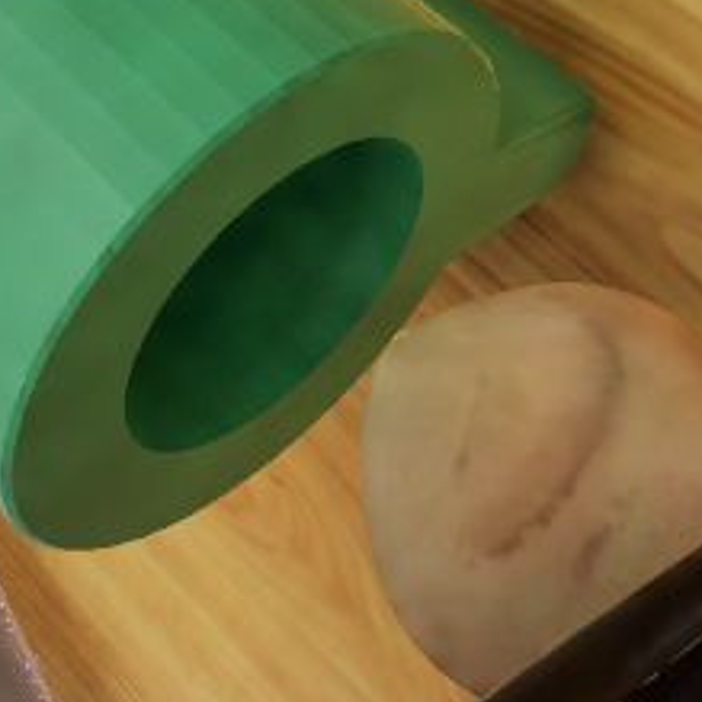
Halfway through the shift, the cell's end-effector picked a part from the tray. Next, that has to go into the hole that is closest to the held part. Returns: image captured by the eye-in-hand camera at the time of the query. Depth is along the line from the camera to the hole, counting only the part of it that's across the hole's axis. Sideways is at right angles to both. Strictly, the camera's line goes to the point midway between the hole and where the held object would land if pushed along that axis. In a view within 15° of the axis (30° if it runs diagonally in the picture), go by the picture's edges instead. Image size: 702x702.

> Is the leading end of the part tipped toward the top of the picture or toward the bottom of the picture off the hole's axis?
Down
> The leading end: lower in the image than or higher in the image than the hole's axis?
Higher
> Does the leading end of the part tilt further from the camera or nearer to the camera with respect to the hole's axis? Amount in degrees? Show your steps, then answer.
If it were straight, the part would be seen about 69° from end-on
It's seen about 77° from end-on
Its rear end leans 77 - 69 = 8° further from the camera, so its leading end points nearer to the camera
Answer: Nearer, 8°
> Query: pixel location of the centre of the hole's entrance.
(285, 294)
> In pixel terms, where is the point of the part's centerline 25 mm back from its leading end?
(636, 542)
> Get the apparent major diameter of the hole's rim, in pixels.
403 px
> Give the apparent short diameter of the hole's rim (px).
163 px
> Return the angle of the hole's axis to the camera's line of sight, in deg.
65°
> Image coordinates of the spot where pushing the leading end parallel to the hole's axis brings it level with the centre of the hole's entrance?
(301, 273)
